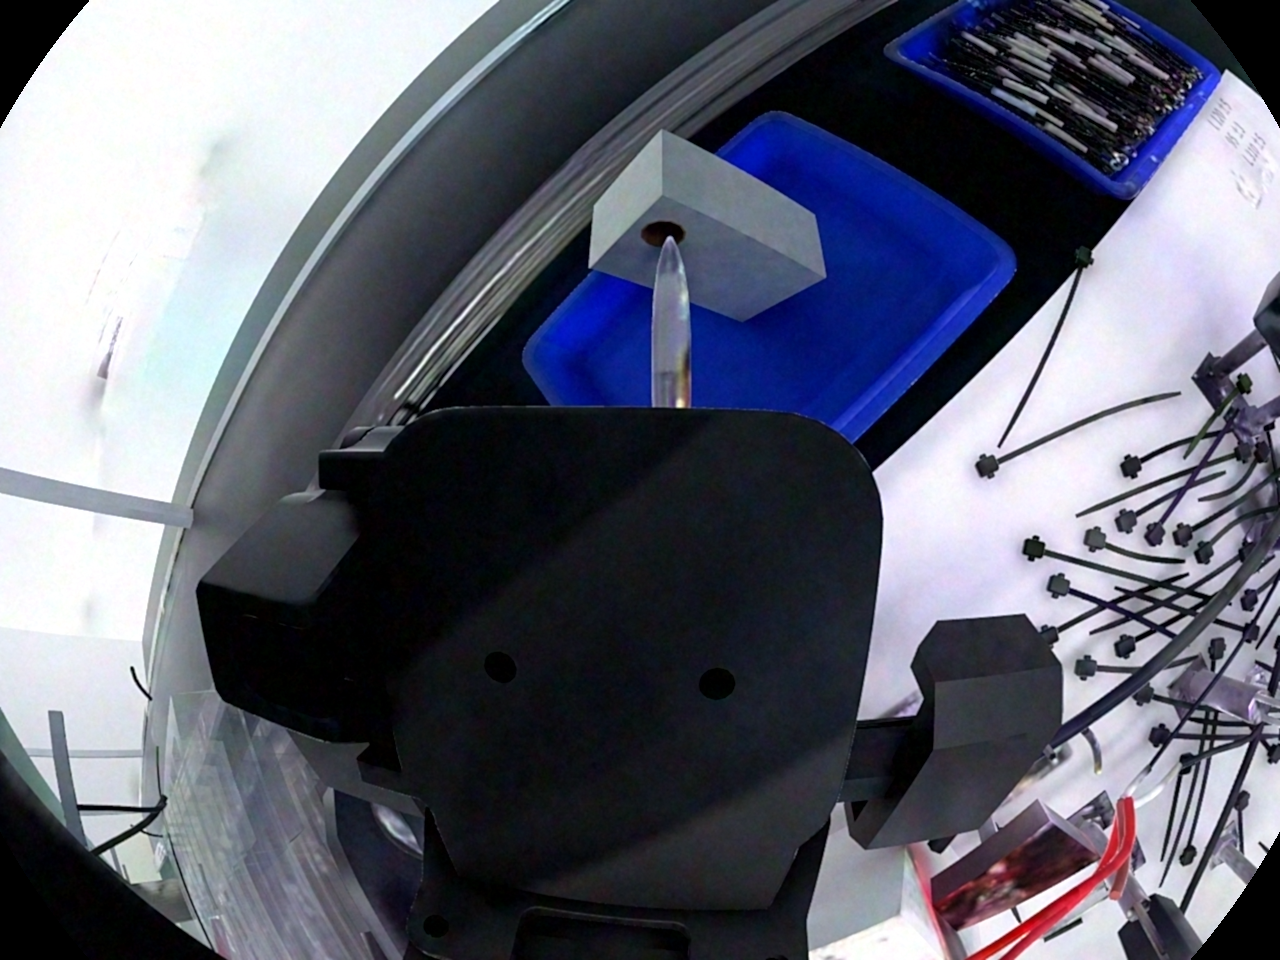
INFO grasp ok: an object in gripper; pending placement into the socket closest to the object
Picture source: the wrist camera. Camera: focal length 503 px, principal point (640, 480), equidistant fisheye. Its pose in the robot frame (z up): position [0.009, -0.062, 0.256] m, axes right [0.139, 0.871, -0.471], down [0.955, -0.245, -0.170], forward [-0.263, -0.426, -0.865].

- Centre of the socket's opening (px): (663, 234)
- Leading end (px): (670, 237)
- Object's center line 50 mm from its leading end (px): (671, 350)
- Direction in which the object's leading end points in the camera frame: [0.01, -0.99, 0.12]
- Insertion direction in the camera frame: [0.02, -0.98, 0.18]
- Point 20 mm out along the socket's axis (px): (663, 273)
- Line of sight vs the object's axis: 55°
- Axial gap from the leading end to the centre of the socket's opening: 3.3 mm
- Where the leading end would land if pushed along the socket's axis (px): (669, 231)
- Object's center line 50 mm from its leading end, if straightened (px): (670, 347)

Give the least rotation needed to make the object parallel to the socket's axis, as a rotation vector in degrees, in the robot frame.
[-1, -3, 1]

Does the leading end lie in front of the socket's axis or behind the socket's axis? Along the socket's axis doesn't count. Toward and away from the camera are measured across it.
In front

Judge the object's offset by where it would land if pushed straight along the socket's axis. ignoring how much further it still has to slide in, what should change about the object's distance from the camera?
make it farther

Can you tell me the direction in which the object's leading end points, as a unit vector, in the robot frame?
[-0.98, 0.20, 0.06]

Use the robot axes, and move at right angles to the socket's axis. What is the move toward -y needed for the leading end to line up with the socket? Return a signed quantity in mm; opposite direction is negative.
3.2

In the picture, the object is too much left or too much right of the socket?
Too much right

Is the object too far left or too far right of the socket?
right

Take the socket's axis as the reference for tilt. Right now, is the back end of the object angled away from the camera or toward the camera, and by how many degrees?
Away from the camera, 3 degrees

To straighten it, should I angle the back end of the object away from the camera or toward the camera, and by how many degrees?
Toward the camera, 3 degrees
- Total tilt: 3°
